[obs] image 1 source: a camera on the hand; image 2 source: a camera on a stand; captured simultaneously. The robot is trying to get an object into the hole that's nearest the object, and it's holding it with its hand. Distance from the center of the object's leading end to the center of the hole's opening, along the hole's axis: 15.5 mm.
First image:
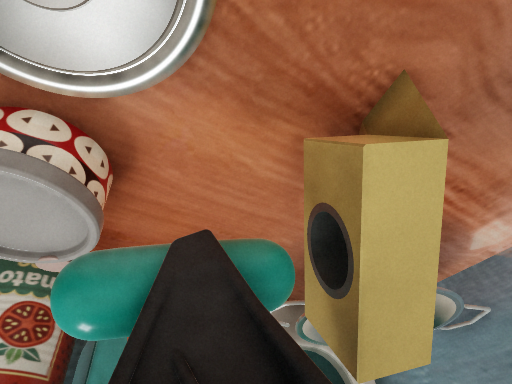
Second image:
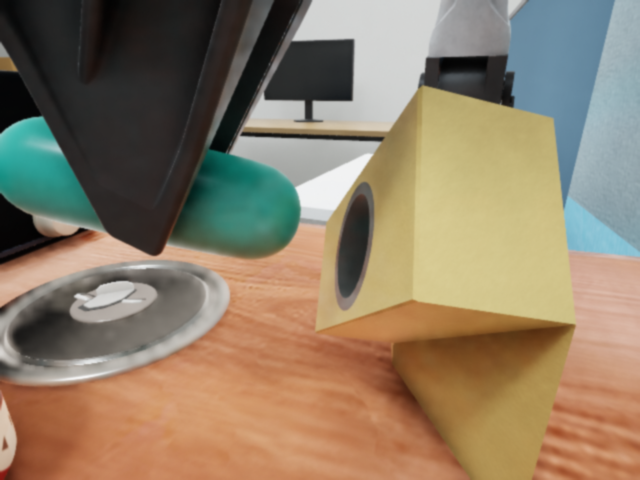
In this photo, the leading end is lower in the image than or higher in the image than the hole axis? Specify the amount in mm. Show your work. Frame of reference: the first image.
Leading end at [290, 271], hole at [327, 249]
Gap along the axis ≈ 15.5 mm
Pushed straight in, it lands at [330, 264]
Its miss has a component of 14.8 px toward the bottom of the picture
Scale that way ≈ 2.82 px/mm
Offset = 14.8 / 2.82 = 5.2 mm
Answer: lower, 5.2 mm
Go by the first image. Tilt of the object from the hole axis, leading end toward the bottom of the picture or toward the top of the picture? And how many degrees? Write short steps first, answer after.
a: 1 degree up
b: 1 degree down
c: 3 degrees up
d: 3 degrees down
Leading end at [290, 271]
50 mm back along its center line: [139, 289]
If it were straight, that would be at [140, 296]
The difference has a component of 7.4 px toward the top of the picture
At about 3.4 px/mm, that's 7.4 / 3.4 = 2.2 mm
Its back end leans asin(2.2 / 50) = 3° that way, so its leading end points toward the bottom of the picture
Answer: d
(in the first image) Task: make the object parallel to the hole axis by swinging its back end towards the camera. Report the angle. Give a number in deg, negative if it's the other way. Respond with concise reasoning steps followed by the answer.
If it were straight, the object would be seen about 70° from end-on
It's seen about 64° from end-on
Its back end leans 70 - 64 = 6° nearer to the camera, so its leading end points further from the camera
Answer: -6
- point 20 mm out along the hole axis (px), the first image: [275, 257]
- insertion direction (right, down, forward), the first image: [0.96, -0.09, 0.27]
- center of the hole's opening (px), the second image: [351, 245]
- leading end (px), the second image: [299, 221]
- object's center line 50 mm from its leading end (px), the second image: [100, 178]
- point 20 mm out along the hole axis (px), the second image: [278, 233]
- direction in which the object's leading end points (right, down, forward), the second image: [0.98, 0.21, 0.07]
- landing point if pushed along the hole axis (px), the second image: [357, 231]
